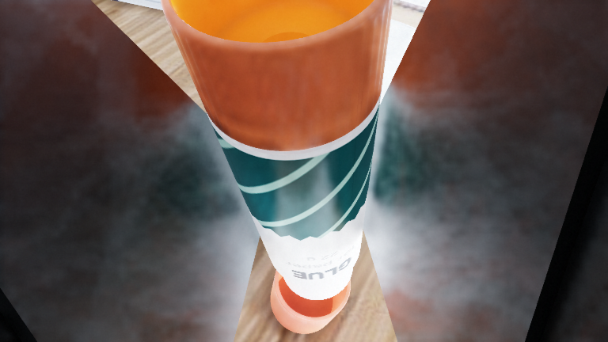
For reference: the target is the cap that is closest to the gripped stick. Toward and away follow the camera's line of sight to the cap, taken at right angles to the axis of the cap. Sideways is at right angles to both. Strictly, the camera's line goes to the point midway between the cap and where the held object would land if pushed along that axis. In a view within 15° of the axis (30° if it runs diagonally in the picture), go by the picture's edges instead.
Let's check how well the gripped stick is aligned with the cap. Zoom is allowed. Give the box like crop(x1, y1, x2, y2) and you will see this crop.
crop(230, 52, 520, 342)
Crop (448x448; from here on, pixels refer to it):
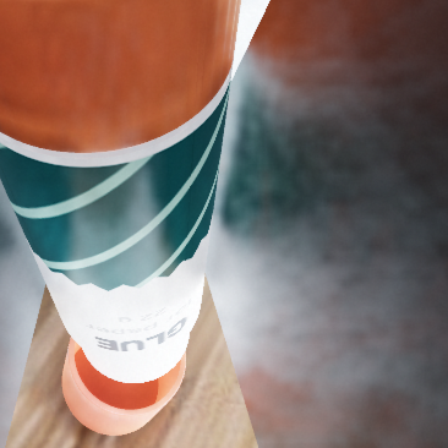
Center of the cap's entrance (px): [128, 353]
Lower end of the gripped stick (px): [133, 326]
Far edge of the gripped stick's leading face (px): [157, 279]
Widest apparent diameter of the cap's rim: 110 px
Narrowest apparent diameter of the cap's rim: 103 px
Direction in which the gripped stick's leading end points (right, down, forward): [0.08, 0.54, 0.84]
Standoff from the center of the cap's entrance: 10.0 mm
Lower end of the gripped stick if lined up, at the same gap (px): [135, 338]
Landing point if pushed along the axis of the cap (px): [126, 341]
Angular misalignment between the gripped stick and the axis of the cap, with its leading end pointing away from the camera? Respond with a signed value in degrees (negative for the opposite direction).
+6
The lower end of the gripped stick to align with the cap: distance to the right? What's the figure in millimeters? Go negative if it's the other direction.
+1.6
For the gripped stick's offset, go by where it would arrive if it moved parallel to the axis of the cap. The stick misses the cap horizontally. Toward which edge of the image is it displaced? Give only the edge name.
left
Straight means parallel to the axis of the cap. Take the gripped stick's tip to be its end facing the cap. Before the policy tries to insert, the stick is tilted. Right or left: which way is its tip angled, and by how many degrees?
Right, 11 degrees
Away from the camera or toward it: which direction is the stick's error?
Away from the camera.
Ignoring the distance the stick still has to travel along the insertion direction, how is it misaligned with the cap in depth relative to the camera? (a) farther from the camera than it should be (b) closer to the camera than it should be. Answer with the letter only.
a
